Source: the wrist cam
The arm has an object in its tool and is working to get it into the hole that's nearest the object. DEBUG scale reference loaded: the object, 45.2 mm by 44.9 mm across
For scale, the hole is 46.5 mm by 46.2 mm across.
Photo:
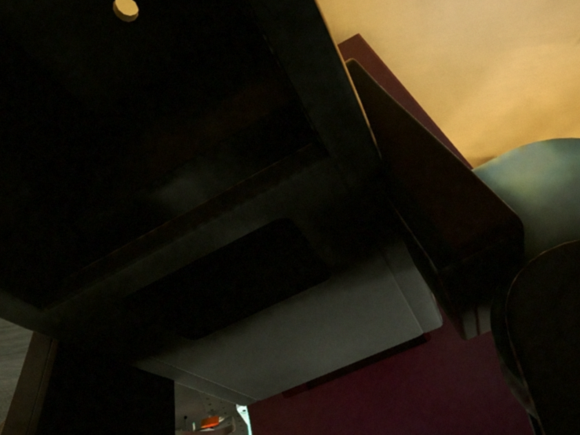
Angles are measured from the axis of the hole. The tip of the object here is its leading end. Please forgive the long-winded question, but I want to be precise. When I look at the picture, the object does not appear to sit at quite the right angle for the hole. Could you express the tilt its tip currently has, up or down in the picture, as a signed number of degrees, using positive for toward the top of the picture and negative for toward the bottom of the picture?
-7°
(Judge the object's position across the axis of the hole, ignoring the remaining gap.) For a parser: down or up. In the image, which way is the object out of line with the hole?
down
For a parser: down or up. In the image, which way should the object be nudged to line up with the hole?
up
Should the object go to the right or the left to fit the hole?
It should go to the left.
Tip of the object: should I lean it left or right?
Left.
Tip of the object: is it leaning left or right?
Right.
